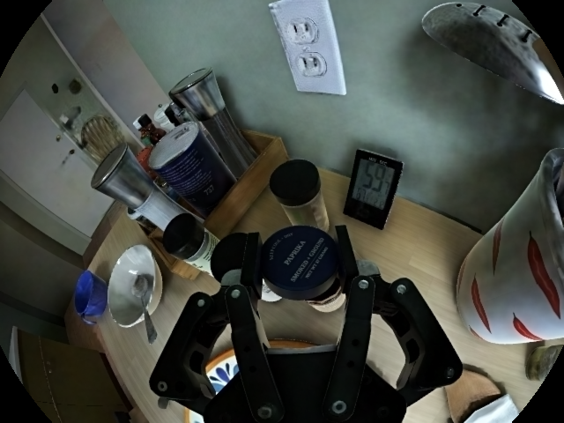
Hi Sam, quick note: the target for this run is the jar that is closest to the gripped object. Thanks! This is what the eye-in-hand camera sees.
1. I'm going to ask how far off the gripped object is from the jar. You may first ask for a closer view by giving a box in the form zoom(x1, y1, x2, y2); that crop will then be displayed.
zoom(220, 180, 360, 320)
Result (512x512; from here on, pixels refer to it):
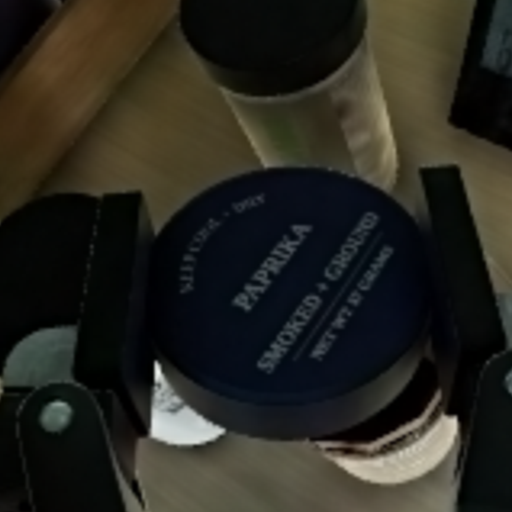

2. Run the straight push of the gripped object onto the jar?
No. Swing the gripped object's rear end 10 deg left and 16 deg down in the image, pivoting on its lower end. Move the gripped object 0.0070 m right and 0.0008 m up in the image. Then push it straight on.
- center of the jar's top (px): (349, 340)
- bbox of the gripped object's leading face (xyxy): [151, 209, 429, 440]
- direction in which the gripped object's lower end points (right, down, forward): [0.12, 0.74, 0.66]
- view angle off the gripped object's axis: 33 deg
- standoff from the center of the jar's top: 0.0243 m
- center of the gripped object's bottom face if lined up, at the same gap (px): (328, 305)
